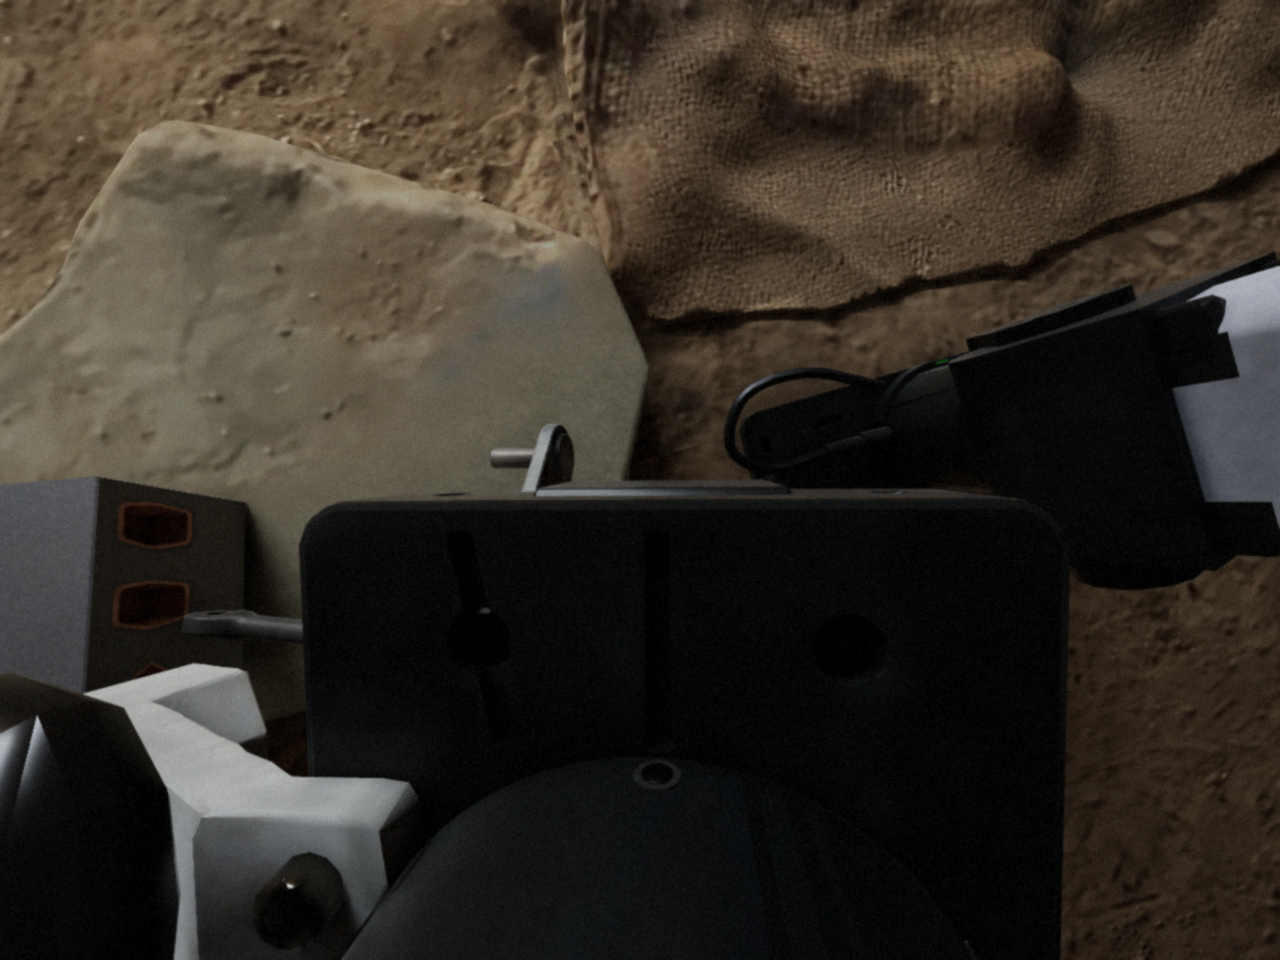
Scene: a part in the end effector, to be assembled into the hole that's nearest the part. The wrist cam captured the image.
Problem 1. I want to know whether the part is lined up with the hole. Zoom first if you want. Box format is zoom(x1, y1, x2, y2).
zoom(60, 440, 370, 750)
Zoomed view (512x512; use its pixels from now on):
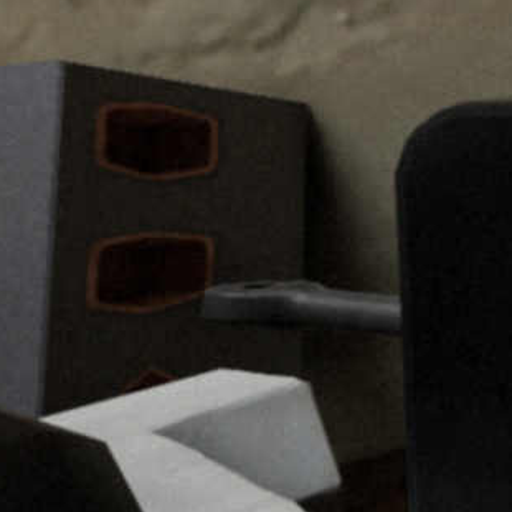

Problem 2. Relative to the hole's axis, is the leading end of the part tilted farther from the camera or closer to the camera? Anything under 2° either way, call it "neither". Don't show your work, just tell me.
farther

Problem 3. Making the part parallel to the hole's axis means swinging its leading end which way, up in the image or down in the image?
down

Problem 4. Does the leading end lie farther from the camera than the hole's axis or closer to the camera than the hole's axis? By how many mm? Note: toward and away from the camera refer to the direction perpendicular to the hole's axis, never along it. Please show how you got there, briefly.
Leading end at (226, 298), hole at (155, 271)
Gap along the axis ≈ 10.6 mm
Pushed straight in, it lands at (169, 304)
Its miss has a component of 15.1 px farther from the camera
Scale that way ≈ 4.49 px/mm
Offset = 15.1 / 4.49 = 3.4 mm
Answer: 3.4 mm farther

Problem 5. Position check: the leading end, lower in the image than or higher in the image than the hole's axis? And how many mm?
6.8 mm lower

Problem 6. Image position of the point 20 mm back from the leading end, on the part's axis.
(312, 304)

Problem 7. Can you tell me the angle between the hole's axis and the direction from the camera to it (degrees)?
50

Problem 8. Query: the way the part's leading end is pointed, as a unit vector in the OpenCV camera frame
[-0.99, -0.01, 0.17]

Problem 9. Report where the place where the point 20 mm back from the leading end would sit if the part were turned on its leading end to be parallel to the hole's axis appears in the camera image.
(332, 287)
